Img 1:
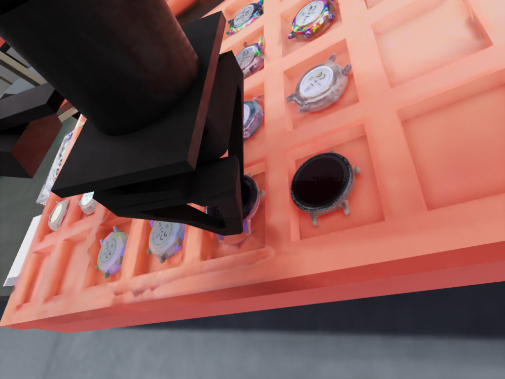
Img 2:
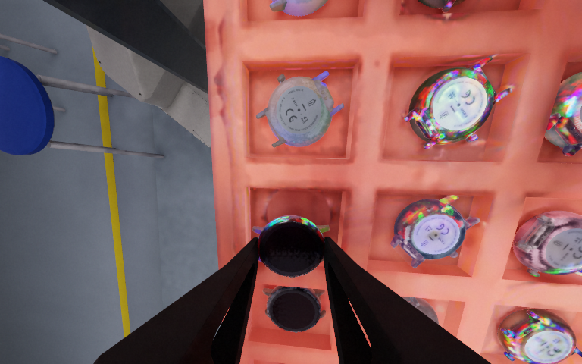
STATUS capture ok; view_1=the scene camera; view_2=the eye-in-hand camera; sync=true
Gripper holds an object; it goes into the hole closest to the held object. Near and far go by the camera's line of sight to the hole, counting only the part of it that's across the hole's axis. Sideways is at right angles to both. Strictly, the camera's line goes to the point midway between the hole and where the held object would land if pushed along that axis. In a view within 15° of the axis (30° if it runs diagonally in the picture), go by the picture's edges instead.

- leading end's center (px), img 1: (238, 207)
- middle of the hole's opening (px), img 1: (233, 210)
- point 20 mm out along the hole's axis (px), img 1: (215, 199)
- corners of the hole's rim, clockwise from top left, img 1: (208, 182), (265, 160), (265, 247), (199, 263)
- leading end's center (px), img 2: (291, 240)
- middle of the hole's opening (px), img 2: (292, 228)
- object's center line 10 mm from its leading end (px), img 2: (290, 249)
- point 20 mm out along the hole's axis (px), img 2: (289, 244)
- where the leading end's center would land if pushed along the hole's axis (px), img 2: (291, 237)
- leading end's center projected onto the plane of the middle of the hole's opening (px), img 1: (240, 208)
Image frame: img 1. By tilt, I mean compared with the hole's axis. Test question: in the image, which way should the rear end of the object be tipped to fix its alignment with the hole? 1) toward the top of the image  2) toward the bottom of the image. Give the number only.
2
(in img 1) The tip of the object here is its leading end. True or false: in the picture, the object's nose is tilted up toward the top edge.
False
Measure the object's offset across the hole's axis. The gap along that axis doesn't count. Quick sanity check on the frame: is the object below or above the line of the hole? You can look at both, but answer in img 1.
Above
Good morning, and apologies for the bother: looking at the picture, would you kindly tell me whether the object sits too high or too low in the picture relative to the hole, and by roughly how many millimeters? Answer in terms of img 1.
Too high, by 4.1 mm
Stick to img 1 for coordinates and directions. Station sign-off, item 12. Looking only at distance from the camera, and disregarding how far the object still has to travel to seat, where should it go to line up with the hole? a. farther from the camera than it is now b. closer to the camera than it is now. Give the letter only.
a
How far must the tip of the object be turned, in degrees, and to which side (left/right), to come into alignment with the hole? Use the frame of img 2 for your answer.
4 degrees, right
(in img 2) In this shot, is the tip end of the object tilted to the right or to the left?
It's tilted to the left.
